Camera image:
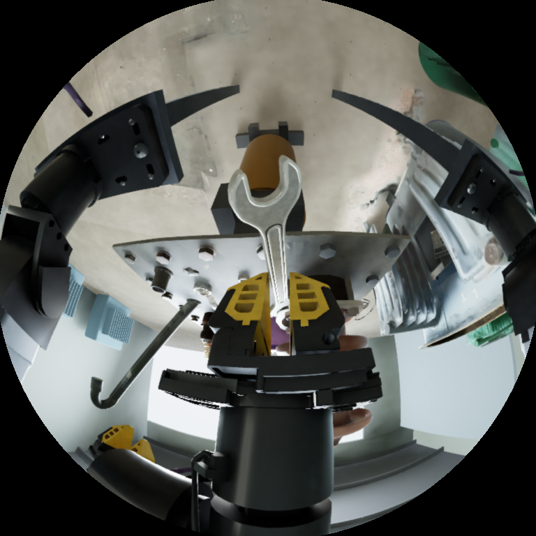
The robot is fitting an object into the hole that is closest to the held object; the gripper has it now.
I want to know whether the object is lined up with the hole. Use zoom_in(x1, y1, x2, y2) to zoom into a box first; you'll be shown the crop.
zoom_in(200, 250, 350, 400)
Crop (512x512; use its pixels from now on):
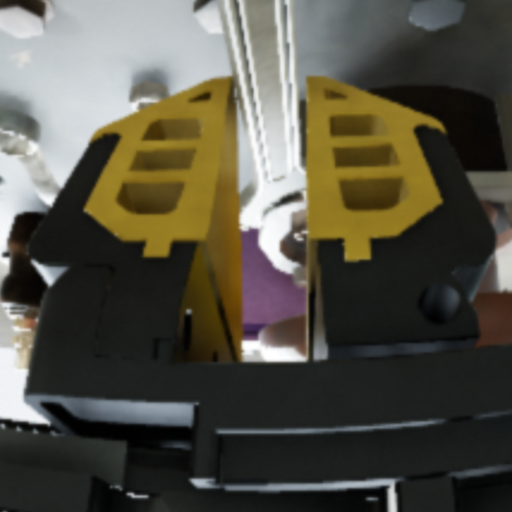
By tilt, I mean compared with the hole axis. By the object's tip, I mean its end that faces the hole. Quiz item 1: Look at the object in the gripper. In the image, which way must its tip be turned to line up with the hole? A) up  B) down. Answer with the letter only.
B
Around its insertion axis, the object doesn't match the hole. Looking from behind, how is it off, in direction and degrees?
Counter-clockwise by 27°
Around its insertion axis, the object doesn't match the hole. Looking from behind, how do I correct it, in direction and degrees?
Clockwise by 27°
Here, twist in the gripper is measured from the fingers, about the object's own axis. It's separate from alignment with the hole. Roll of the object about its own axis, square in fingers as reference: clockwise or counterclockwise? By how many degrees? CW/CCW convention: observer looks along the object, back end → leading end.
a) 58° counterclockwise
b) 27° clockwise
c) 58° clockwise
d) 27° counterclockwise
d
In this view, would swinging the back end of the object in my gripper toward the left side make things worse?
Yes
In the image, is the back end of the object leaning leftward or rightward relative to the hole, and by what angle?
Leftward, 2°
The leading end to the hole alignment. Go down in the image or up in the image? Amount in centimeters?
down, 1.89 cm
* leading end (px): [282, 208]
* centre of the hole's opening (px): [270, 329]
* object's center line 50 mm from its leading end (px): [275, 156]
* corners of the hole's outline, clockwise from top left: [236, 323], [304, 323], [304, 335], [236, 334]
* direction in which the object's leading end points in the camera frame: [0.11, 0.49, 0.86]
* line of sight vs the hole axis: 9°
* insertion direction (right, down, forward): [0.08, 0.55, 0.83]
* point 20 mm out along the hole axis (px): [269, 323]
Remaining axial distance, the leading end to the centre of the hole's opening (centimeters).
Can't tell exactly when looking along the axis: about 12.30 to 15.90 cm. A look from the side would help.
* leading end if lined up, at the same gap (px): [260, 261]
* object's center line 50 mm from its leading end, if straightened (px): [280, 145]
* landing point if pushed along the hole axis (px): [283, 295]
